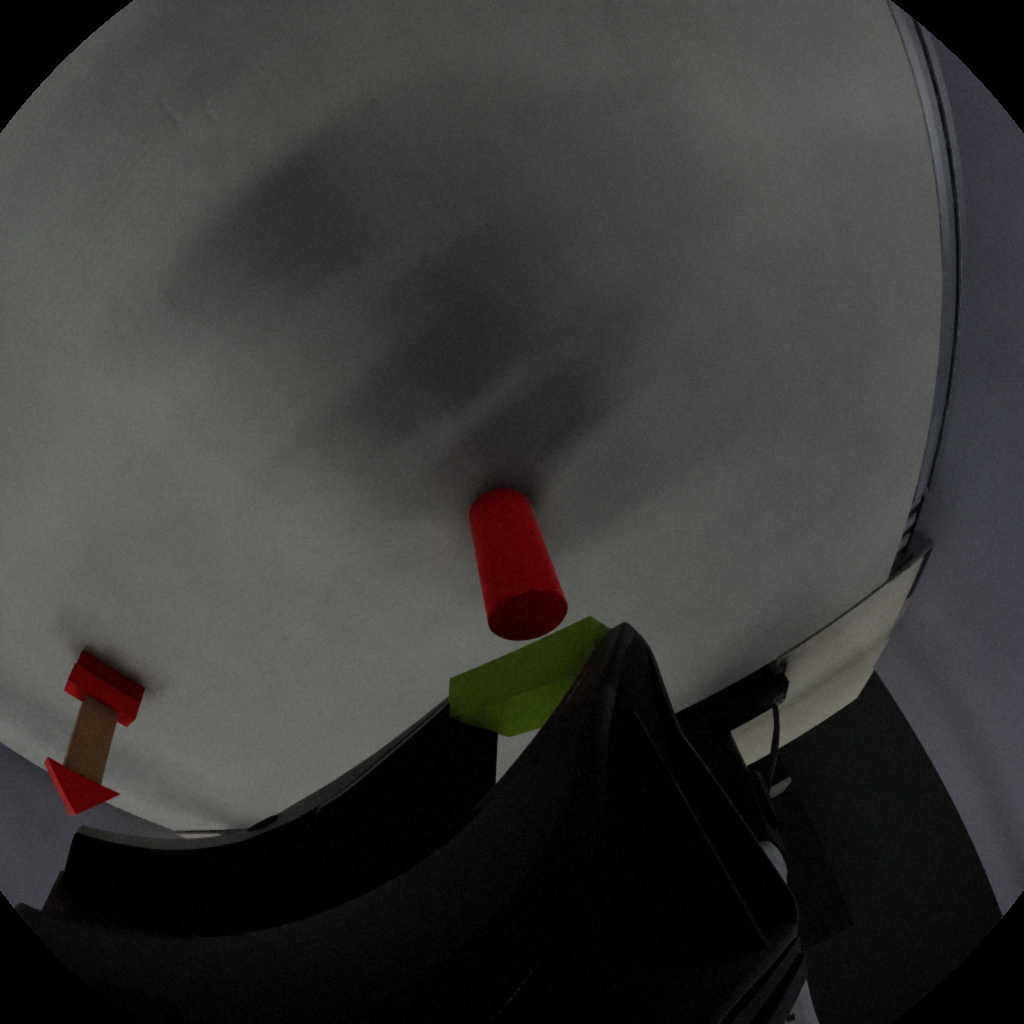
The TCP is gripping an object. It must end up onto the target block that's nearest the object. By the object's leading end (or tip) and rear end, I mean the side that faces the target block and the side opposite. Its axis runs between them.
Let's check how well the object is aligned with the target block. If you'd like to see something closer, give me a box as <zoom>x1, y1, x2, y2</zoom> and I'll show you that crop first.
<zoom>400, 460, 690, 750</zoom>
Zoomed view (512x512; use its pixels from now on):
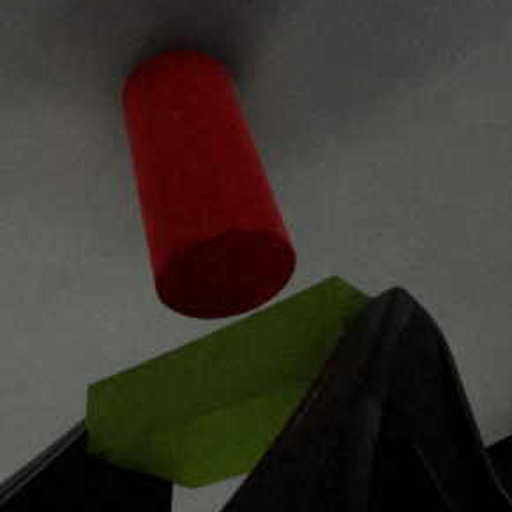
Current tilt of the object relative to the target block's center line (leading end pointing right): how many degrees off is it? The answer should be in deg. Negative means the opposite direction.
11
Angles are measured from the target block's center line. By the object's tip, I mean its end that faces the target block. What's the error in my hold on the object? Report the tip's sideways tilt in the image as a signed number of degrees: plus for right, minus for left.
11°
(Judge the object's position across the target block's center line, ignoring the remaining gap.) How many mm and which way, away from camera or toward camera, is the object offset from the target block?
2 mm away from the camera.
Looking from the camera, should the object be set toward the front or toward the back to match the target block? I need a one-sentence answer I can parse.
It should be set toward the front.
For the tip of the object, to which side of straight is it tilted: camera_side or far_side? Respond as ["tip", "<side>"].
["tip", "camera_side"]
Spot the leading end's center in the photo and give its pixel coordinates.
(251, 363)
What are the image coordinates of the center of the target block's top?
(227, 278)
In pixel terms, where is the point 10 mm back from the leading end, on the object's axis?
(254, 421)
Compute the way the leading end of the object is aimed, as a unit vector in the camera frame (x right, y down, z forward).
[-0.02, -0.70, 0.72]
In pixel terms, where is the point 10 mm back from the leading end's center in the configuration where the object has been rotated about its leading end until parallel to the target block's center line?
(266, 417)
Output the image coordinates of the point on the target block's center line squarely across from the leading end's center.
(249, 357)
